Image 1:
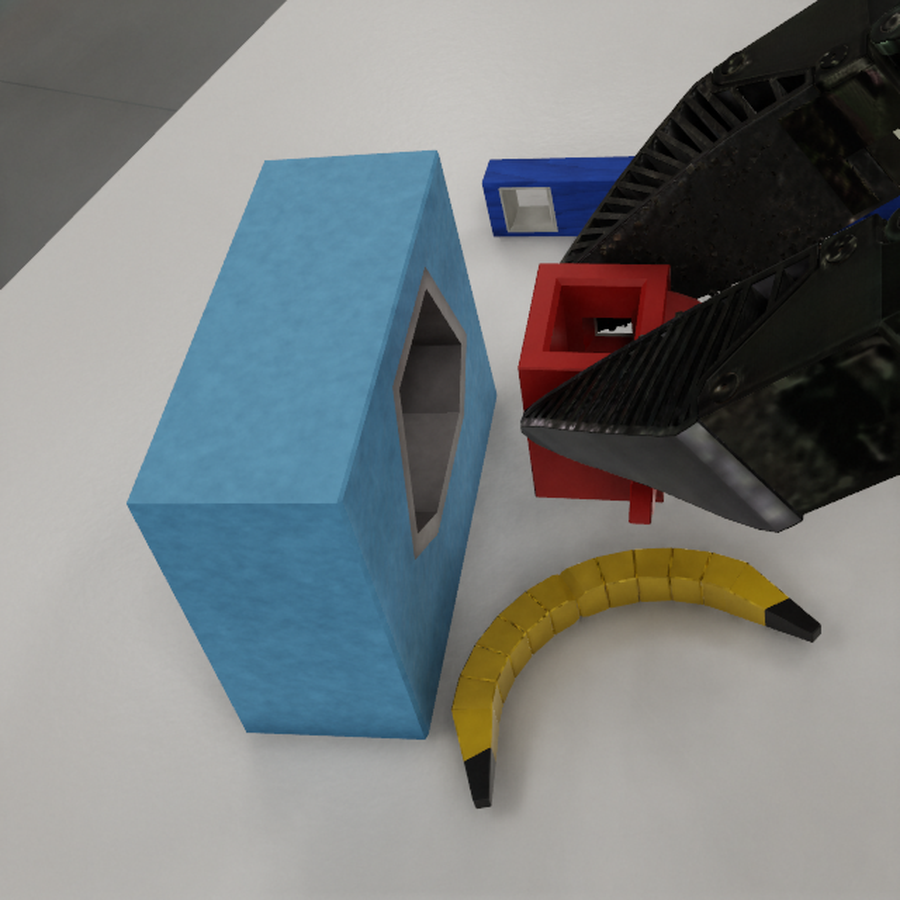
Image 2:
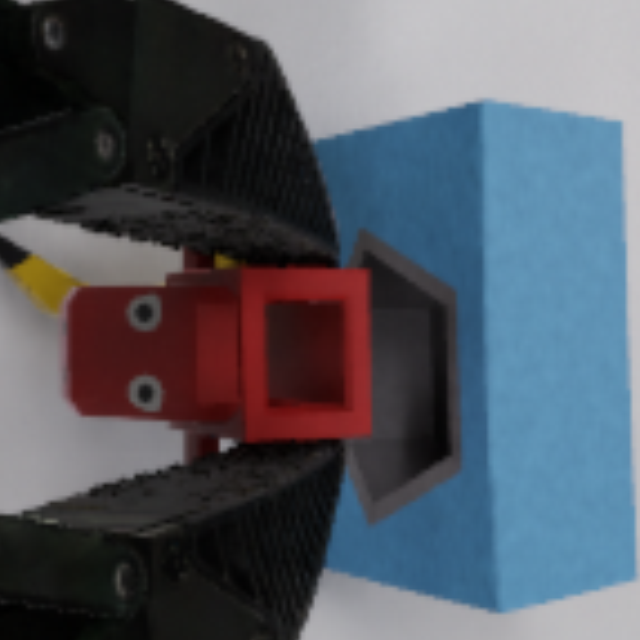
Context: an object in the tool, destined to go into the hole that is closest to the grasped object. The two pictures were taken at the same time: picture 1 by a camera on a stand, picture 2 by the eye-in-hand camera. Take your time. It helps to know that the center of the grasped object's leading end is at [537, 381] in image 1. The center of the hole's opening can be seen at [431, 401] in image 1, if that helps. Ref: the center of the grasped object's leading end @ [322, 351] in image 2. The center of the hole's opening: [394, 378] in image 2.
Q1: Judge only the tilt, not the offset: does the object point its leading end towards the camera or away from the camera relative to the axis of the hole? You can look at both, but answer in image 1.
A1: Towards

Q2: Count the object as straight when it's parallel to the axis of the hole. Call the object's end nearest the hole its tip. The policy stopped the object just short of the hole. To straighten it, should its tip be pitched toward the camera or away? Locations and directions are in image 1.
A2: Its tip should be pitched away from the camera.

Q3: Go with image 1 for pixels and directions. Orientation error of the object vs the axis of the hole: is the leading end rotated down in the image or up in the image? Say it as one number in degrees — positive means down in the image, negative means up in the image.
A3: -3

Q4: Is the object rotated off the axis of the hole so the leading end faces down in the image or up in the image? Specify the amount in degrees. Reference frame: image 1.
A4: Up, 3°

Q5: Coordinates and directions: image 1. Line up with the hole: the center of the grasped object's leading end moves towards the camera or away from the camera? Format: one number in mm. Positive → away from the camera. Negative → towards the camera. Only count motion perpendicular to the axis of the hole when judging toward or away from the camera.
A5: 11.8
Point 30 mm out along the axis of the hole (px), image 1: [581, 398]
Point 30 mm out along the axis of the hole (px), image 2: [264, 384]
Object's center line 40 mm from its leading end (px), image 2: [113, 352]
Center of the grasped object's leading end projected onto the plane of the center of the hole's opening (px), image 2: [425, 349]
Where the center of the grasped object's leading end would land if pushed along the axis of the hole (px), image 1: [414, 384]
